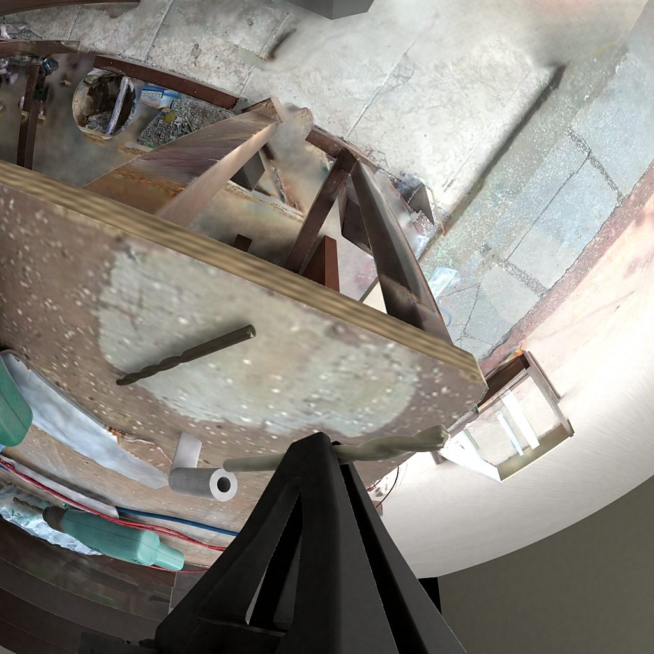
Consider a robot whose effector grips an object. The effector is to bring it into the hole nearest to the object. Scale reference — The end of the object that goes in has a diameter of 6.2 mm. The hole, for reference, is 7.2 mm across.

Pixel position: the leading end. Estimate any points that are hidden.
(228,465)

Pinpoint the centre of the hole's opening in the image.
(223,484)

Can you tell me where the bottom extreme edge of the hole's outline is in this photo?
(224,492)

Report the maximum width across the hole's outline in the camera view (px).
16 px

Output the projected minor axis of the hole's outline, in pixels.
14 px

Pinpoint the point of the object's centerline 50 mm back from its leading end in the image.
(305,459)

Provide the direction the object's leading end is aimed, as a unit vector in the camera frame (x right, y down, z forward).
[-0.71, 0.35, 0.61]

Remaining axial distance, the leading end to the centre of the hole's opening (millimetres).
4.6 mm

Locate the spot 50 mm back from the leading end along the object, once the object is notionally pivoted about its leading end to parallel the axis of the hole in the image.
(314,461)

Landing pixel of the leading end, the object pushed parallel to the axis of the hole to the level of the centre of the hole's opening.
(223,465)

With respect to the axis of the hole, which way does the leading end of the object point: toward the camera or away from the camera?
Away

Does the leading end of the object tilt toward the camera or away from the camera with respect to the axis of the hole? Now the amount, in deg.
Away, 5.1°
